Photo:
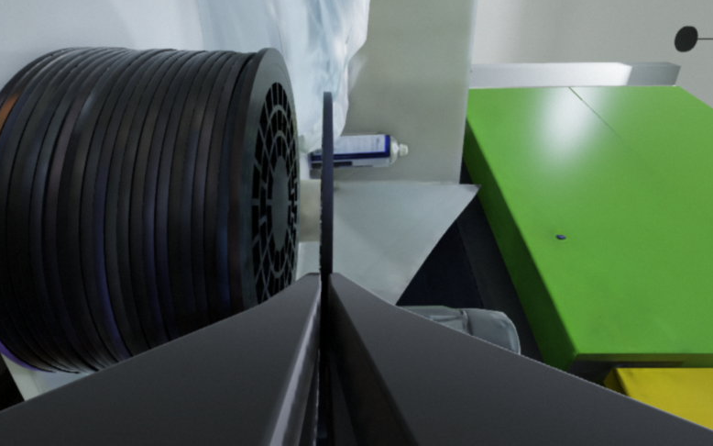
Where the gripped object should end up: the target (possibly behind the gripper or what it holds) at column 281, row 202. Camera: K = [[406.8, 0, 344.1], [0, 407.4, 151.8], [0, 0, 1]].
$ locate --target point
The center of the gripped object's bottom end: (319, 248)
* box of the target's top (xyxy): [239, 46, 300, 373]
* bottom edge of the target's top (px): (277, 365)
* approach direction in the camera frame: [-1.00, 0.01, 0.02]
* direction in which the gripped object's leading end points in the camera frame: [-1.00, -0.02, -0.06]
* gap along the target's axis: 13 mm
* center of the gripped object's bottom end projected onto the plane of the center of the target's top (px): (279, 248)
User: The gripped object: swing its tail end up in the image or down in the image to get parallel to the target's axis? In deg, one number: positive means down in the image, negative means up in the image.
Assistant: -0.7
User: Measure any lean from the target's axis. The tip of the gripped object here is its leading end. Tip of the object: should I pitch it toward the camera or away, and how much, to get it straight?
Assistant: Away, 4.7°
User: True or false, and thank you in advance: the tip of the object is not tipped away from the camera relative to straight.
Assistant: True
